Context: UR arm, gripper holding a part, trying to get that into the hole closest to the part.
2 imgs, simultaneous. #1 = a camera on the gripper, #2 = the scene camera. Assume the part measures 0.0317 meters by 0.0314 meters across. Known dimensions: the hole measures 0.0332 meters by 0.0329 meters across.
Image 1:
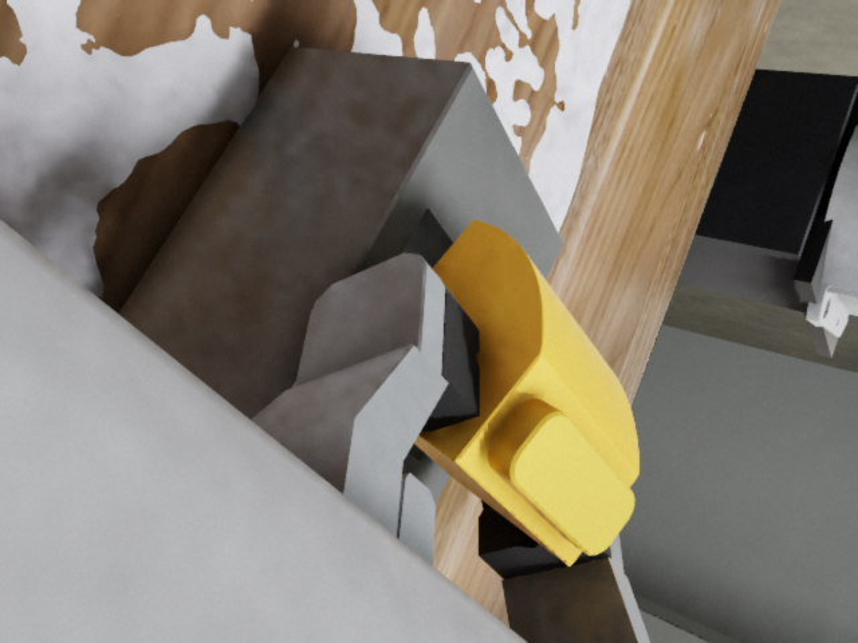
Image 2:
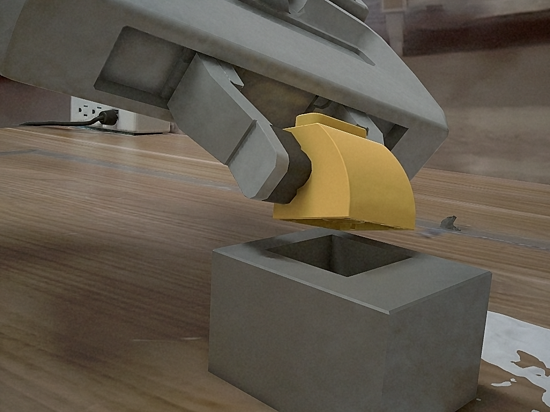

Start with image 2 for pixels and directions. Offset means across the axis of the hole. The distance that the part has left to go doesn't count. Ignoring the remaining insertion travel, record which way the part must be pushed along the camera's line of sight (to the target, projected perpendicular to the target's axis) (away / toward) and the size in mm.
Toward, 1.6 mm
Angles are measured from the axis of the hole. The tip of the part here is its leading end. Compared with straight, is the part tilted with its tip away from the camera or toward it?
It's tilted with its tip toward the camera.
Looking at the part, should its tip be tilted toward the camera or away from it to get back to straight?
away
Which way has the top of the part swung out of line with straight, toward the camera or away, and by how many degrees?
Away from the camera, 19°
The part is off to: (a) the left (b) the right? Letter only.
b
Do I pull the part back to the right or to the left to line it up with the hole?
left
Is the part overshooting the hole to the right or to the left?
right
